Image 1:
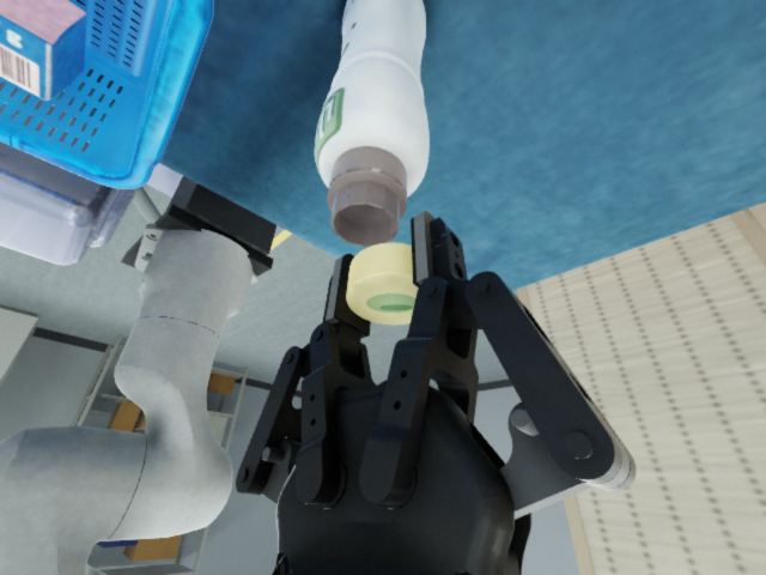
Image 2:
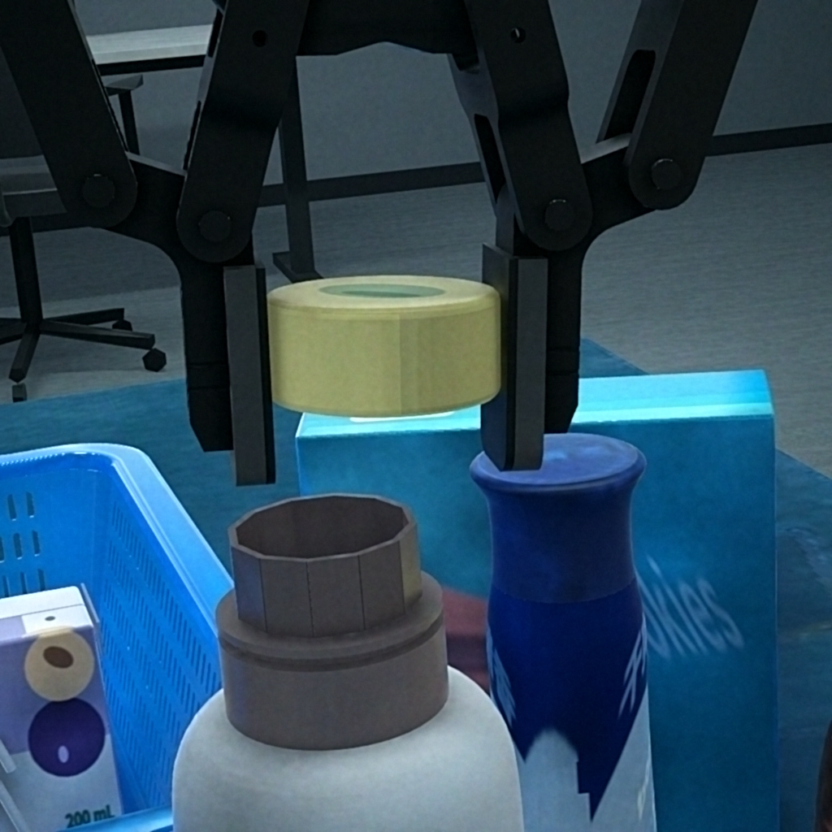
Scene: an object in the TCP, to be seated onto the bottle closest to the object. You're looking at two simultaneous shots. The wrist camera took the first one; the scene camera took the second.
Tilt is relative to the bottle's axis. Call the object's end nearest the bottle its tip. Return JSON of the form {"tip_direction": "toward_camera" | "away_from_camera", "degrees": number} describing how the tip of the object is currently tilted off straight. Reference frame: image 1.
{"tip_direction": "away_from_camera", "degrees": 5}
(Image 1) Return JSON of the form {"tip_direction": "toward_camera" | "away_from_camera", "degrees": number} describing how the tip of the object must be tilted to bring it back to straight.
{"tip_direction": "toward_camera", "degrees": 5}
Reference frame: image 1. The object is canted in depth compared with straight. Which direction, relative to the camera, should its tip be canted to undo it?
Toward the camera
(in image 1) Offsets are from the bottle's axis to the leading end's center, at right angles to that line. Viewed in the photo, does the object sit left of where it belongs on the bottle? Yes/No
No
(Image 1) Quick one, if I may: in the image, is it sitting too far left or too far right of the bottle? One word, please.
right
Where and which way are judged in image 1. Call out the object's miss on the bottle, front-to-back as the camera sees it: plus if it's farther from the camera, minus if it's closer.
-1.2 mm
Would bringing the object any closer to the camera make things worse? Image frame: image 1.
Yes
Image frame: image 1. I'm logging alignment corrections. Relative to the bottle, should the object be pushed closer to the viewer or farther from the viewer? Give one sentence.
It should be pushed farther from the viewer.
